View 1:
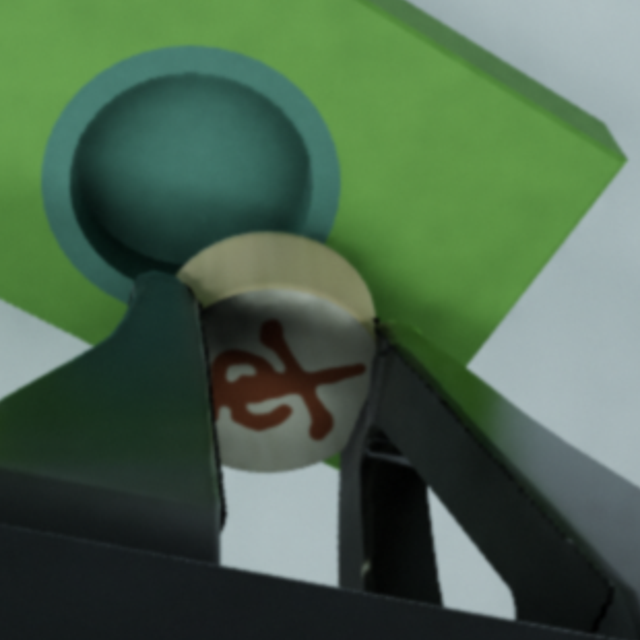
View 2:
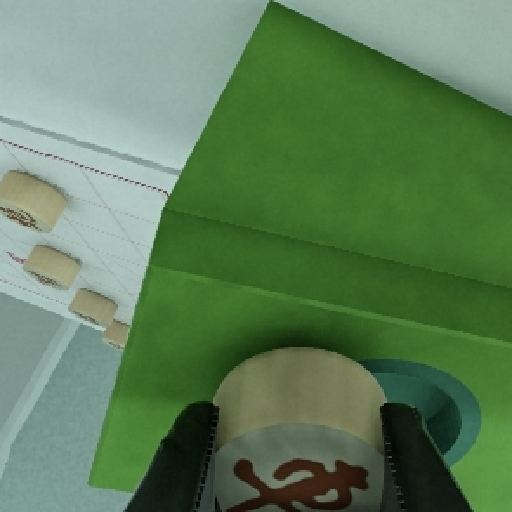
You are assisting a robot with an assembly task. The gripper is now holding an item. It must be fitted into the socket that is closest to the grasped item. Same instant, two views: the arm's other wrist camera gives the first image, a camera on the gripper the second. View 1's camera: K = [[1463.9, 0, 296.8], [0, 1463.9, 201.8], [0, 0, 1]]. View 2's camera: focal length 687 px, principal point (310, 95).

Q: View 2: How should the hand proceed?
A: Swing the item's rear end 5° away from the viewer, pivoting on its leading end. Shift the item 10.9 mm to the right and 13.0 mm away from the viewer. Then push it straight in.
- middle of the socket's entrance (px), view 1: (191, 187)
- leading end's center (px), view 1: (266, 320)
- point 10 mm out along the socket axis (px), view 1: (190, 226)
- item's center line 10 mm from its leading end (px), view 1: (269, 372)
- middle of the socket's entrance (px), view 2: (374, 429)
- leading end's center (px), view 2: (300, 406)
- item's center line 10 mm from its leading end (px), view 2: (298, 472)
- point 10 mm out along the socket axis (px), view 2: (381, 493)
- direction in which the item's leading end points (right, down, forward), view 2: [0.01, -0.44, 0.90]
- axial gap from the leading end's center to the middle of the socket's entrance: 4.4 mm
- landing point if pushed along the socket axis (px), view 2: (300, 380)
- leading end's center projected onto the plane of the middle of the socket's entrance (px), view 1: (265, 301)
